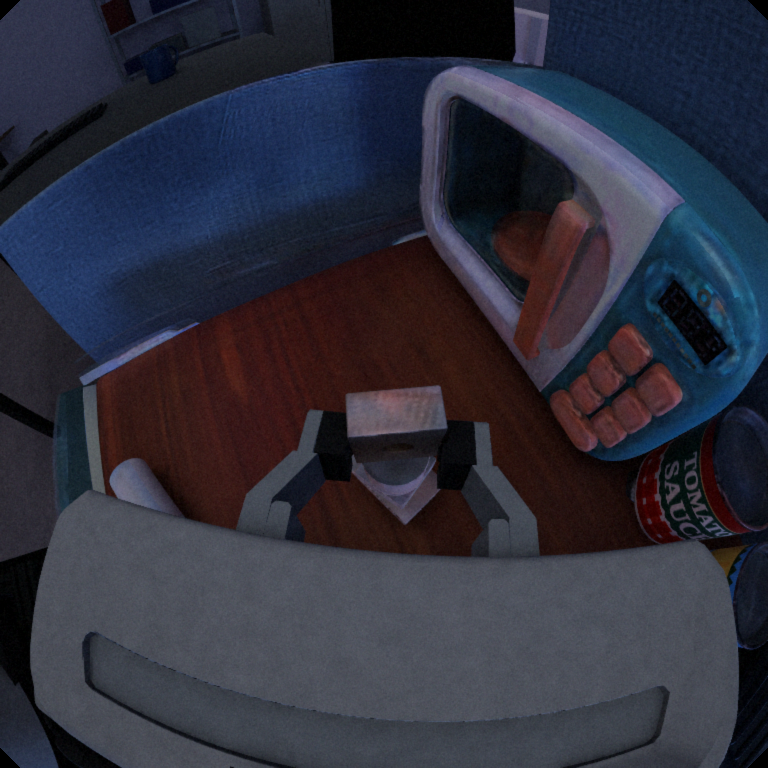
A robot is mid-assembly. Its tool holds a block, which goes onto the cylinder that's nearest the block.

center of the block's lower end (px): [394, 441]
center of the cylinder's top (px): [395, 451]
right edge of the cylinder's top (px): [430, 450]
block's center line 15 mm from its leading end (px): [395, 427]
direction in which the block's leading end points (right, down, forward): [0.02, 0.46, 0.89]
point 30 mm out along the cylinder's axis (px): [394, 429]
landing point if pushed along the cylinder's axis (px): [395, 452]
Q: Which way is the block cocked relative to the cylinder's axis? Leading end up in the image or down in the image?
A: down
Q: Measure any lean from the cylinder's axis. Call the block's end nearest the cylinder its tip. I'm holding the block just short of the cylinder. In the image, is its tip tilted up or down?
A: Down
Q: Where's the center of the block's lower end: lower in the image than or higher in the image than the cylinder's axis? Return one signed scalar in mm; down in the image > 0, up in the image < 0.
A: 0.5
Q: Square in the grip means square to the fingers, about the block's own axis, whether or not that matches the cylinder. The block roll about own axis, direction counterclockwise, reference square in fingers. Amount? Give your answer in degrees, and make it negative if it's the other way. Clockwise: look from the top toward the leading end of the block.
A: 10
